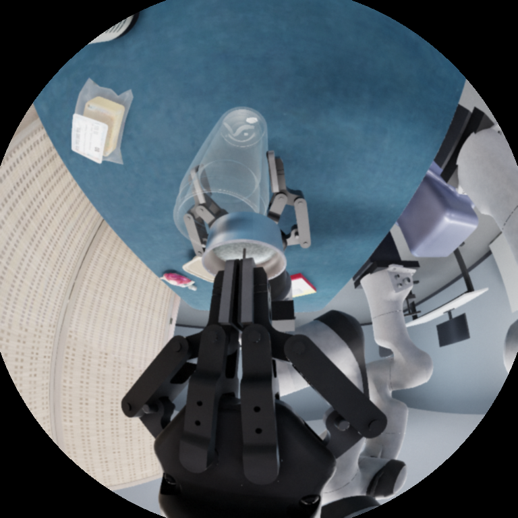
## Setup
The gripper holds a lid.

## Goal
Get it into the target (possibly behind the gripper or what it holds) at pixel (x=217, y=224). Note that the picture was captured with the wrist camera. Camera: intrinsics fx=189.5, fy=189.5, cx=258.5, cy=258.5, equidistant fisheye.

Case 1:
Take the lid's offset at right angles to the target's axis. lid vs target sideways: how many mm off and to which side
18.9 mm, right
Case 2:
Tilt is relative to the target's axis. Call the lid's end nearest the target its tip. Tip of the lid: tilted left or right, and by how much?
Left by 2°
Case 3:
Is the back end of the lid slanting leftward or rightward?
It slants rightward.
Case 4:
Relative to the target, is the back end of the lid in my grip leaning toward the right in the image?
Yes
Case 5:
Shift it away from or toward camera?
Toward
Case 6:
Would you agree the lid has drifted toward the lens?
No
